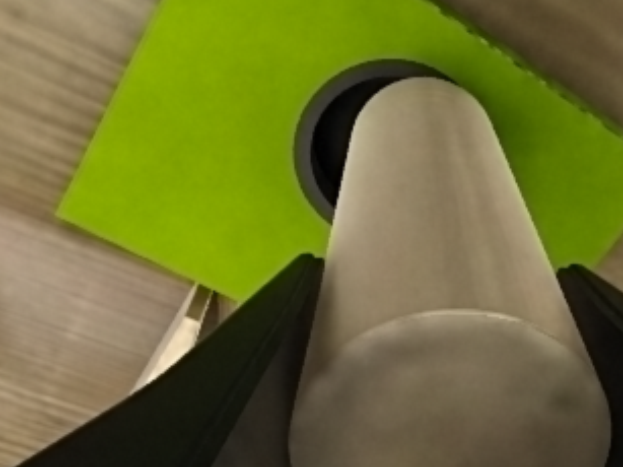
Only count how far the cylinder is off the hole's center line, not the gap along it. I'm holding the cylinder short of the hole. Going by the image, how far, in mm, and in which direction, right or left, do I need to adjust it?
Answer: 6.6 mm, left

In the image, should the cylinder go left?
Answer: Yes

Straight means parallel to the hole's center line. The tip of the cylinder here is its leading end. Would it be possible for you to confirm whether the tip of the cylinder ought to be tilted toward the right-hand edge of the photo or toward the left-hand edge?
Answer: It ought to be tilted toward the left-hand edge.

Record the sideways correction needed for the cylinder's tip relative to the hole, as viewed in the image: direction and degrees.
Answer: Left, 3°

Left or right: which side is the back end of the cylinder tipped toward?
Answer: Left

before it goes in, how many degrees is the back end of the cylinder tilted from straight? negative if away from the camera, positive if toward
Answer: +2°

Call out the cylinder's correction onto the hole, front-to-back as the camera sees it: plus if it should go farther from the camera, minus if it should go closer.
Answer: +2.0 mm
